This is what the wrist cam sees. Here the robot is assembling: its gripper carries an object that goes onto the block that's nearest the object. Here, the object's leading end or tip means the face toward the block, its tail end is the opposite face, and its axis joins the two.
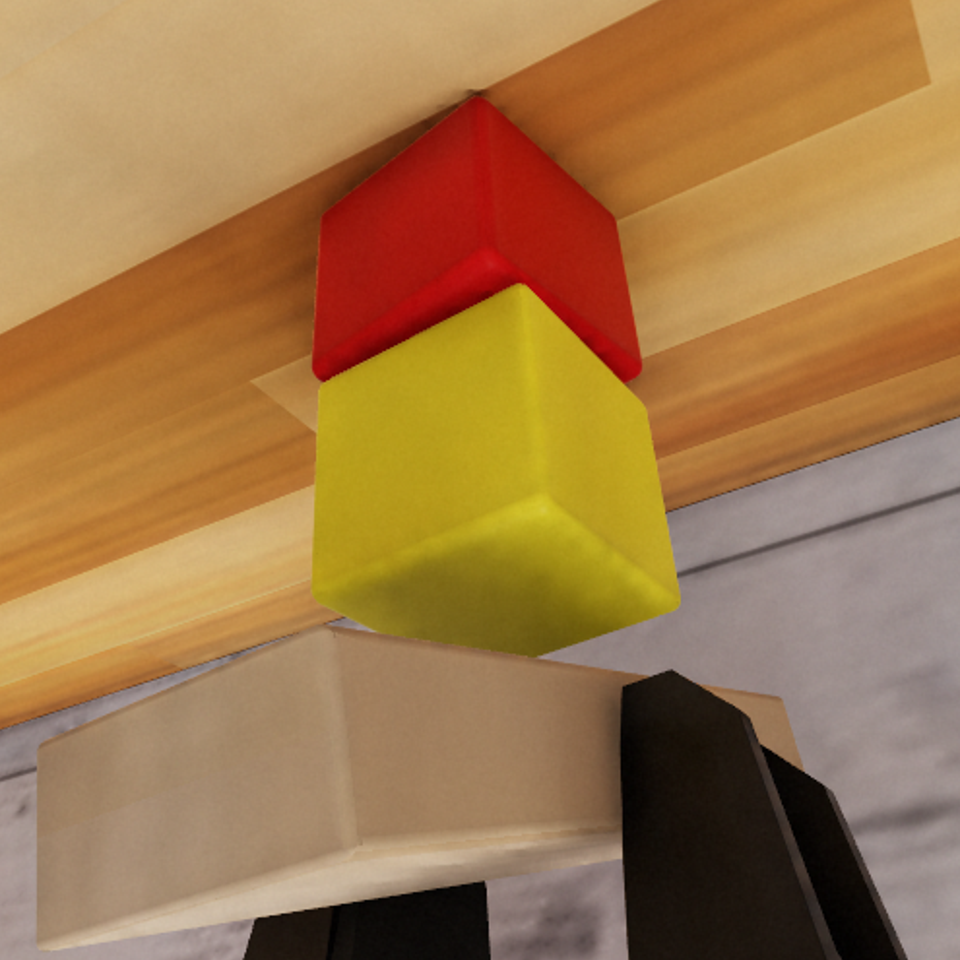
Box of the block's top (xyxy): [302, 503, 690, 684]
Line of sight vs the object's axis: 80°
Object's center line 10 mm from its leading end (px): (532, 811)
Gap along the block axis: 11 mm

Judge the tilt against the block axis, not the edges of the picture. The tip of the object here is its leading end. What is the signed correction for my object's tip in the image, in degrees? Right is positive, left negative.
8°

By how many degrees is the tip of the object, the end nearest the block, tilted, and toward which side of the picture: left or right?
8° to the left

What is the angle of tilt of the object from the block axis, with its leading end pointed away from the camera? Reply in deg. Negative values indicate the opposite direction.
-10

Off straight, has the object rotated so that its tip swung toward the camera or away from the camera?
Toward the camera
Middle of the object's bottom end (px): (510, 712)
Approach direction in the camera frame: [-0.08, -0.82, 0.57]
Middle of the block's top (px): (503, 607)
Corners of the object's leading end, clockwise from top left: (29, 743), (322, 618), (782, 694), (594, 753)
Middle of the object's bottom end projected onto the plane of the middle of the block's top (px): (503, 616)

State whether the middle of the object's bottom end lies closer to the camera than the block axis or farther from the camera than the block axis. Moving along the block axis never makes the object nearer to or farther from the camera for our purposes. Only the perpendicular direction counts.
Farther

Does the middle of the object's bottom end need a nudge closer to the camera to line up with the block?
Yes
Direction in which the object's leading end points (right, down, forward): [-0.21, -0.89, 0.41]
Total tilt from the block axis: 13°
